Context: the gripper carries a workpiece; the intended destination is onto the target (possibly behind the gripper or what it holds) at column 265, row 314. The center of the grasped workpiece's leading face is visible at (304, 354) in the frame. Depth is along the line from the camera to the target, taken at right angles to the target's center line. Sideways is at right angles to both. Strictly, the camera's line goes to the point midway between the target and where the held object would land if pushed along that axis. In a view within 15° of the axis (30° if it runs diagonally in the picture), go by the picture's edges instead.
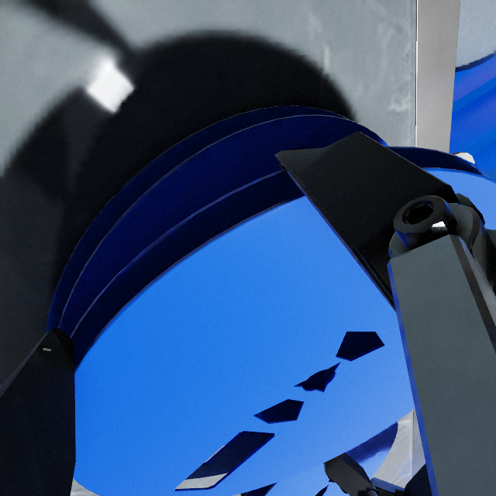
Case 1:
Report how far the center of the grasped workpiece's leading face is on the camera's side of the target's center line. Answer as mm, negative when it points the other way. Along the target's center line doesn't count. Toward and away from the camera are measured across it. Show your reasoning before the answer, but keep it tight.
Leading end at (304, 354), target at (265, 314)
Gap along the axis ≈ 31.6 mm
Pushed straight on, it lands at (258, 305)
Its miss has a component of 11.2 px nearer to the camera
Scale that way ≈ 1.33 px/mm
Offset = 11.2 / 1.33 = 8.4 mm
=> 8.4

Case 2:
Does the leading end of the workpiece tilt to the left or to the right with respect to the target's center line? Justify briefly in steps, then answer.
Leading end at (304, 354)
10 mm back along its center line: (317, 376)
If it were straight, that would be at (322, 372)
The difference has a component of 6.3 px to the left
At about 2.73 px/mm, that's 6.3 / 2.73 = 2.3 mm
Its back end leans asin(2.3 / 10) = 13° that way, so its leading end points to the right
=> Right

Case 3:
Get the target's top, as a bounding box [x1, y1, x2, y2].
[52, 115, 409, 463]

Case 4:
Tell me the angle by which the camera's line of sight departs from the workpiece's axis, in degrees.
62

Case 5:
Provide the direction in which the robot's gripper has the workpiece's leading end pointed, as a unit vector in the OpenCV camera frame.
[-0.36, -0.64, 0.68]

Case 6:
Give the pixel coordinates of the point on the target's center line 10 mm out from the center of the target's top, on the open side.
(278, 328)

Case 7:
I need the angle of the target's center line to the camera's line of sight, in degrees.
56
